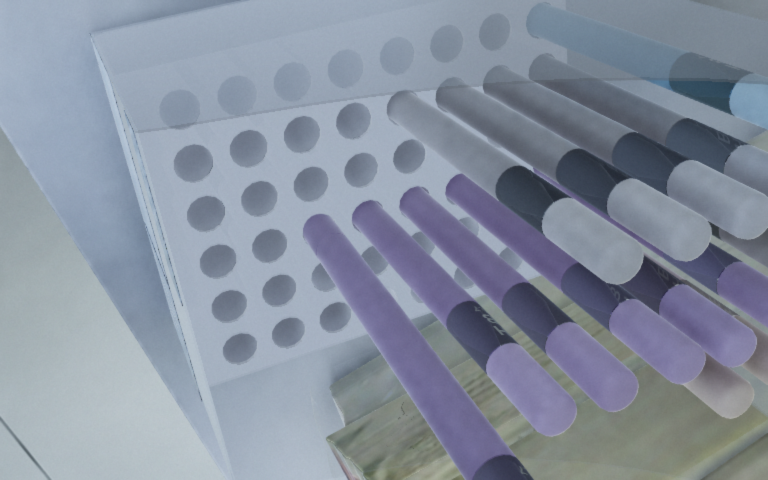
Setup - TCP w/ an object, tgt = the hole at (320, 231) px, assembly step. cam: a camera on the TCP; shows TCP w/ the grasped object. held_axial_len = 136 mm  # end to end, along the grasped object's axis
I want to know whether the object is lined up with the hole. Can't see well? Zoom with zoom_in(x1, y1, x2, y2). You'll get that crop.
zoom_in(220, 160, 360, 300)
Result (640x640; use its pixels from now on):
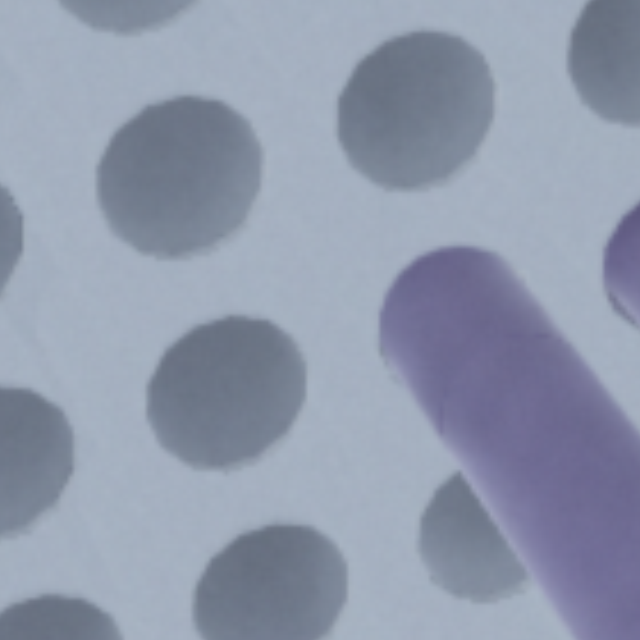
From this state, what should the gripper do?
Shift the object 3 mm to the right and 6 mm toward the bottom of the picture. Then push it straight in.
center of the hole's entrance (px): (458, 327)
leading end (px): (447, 308)
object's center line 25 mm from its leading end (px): (591, 509)
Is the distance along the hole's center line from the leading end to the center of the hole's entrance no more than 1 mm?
no
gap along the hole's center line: 9 mm
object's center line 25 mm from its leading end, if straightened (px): (603, 506)
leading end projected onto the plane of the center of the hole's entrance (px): (399, 248)
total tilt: 1 degree
